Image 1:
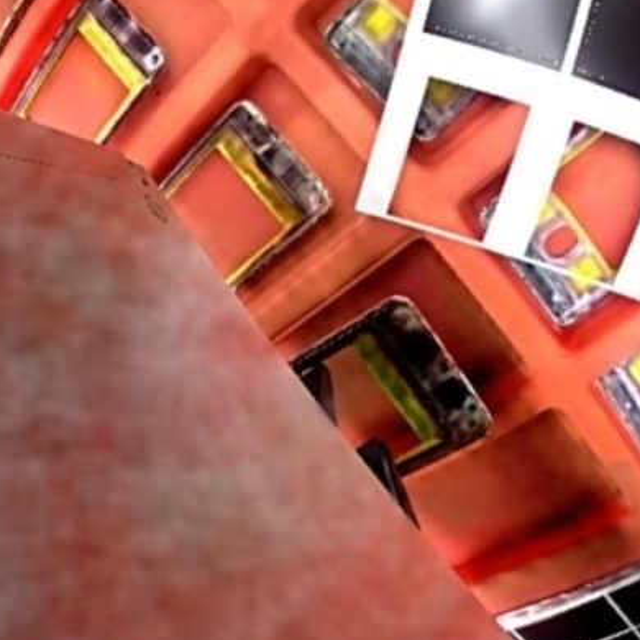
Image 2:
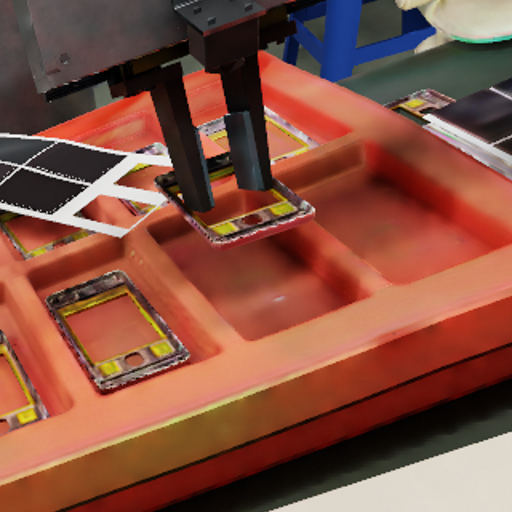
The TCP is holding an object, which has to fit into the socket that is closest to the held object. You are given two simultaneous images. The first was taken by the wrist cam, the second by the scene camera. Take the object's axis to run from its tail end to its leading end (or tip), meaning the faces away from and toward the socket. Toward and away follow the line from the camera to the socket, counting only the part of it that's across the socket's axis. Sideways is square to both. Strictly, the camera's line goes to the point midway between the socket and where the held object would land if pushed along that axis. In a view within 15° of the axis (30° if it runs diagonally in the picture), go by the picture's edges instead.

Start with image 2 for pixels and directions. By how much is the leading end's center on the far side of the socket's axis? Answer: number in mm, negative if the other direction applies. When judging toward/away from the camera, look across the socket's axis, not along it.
5
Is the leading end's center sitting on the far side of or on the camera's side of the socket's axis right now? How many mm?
Far side, 5 mm
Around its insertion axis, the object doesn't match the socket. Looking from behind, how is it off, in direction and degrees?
Clockwise by 5°
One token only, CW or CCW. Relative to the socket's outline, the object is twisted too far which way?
CW
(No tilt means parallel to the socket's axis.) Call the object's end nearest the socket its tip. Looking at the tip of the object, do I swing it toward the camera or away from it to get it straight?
Away
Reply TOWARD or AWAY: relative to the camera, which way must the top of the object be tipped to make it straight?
TOWARD
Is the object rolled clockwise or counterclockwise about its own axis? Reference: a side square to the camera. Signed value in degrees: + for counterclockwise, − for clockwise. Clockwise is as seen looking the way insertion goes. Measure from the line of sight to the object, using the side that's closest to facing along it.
20
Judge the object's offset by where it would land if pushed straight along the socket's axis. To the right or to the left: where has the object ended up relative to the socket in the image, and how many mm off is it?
To the left, 8 mm
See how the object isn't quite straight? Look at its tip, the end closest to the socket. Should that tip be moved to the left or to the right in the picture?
Left
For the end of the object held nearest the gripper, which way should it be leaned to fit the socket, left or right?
right
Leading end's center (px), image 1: (318, 432)
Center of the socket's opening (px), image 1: (337, 402)
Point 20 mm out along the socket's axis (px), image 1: (321, 433)
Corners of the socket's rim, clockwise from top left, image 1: (178, 411), (418, 227), (538, 376), (279, 517)
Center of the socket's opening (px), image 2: (246, 256)
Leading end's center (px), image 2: (228, 201)
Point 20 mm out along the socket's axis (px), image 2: (245, 223)
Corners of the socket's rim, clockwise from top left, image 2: (142, 226), (243, 188), (375, 292), (249, 340)
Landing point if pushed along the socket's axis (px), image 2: (230, 252)
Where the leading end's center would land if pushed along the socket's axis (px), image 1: (344, 381)
